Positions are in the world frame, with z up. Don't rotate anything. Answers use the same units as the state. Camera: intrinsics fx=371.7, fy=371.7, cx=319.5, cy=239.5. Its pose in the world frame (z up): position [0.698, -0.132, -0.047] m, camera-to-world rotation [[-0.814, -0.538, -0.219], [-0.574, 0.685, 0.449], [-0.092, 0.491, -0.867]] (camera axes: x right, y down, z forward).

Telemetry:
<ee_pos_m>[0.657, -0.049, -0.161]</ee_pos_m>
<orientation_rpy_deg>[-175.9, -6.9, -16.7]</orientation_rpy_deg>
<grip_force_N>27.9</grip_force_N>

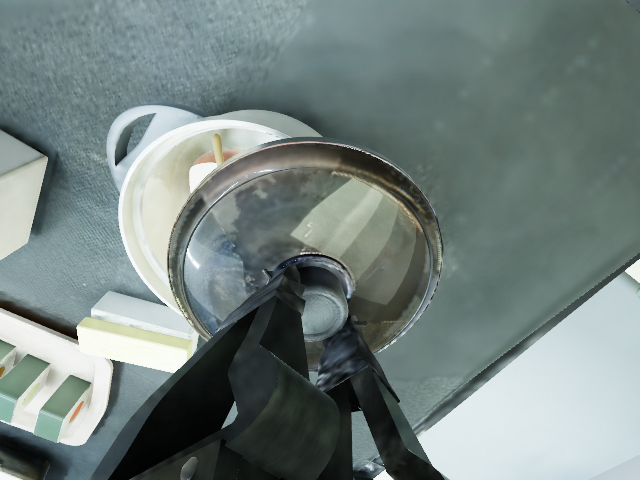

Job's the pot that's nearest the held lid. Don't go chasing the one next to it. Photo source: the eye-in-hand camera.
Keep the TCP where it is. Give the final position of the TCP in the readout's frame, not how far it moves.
[0.657, -0.049, -0.161]
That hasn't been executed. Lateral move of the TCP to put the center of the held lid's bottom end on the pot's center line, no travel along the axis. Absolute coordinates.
[0.685, -0.031, -0.161]
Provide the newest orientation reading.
[-175.9, -6.9, -16.7]
